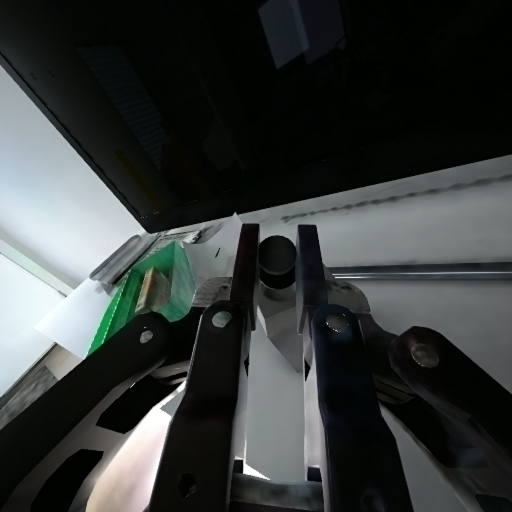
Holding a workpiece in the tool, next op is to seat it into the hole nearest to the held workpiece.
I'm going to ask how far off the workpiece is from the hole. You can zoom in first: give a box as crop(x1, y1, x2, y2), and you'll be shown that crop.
crop(210, 160, 400, 350)
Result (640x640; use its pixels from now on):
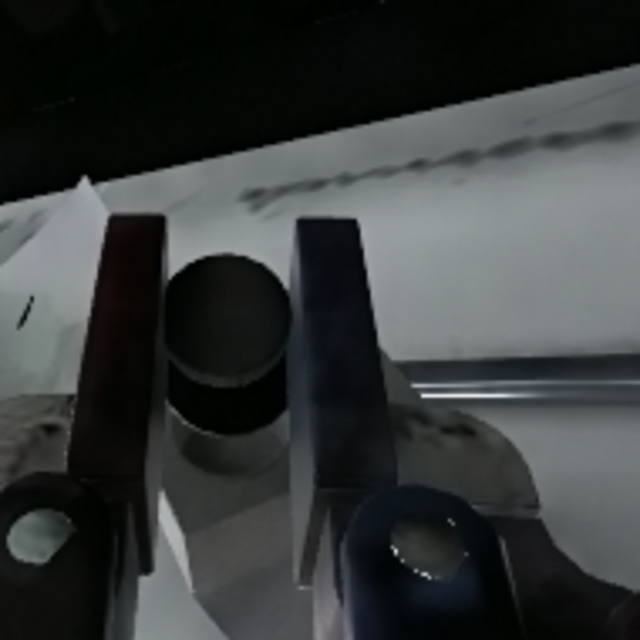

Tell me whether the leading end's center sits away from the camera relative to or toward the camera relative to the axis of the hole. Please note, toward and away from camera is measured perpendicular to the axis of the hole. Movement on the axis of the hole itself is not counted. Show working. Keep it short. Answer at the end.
Leading end at [228, 372], hole at [230, 424]
Gap along the axis ≈ 28.9 mm
Pushed straight in, it lands at [234, 474]
Its miss has a component of 50.7 px toward the camera
Scale that way ≈ 4.83 px/mm
Offset = 50.7 / 4.83 = 10.5 mm
Final answer: Toward

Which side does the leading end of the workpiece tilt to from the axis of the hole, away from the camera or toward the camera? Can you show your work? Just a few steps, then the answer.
If it were straight, the workpiece would be seen about 38° from end-on
It's seen about 19° from end-on
Its tail end leans 38 - 19 = 19° toward the camera, so its leading end points away from the camera
Final answer: Away

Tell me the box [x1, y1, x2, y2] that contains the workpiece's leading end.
[160, 308, 299, 439]

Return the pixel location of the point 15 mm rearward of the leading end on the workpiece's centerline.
[225, 333]

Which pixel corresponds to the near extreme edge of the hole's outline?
[233, 476]
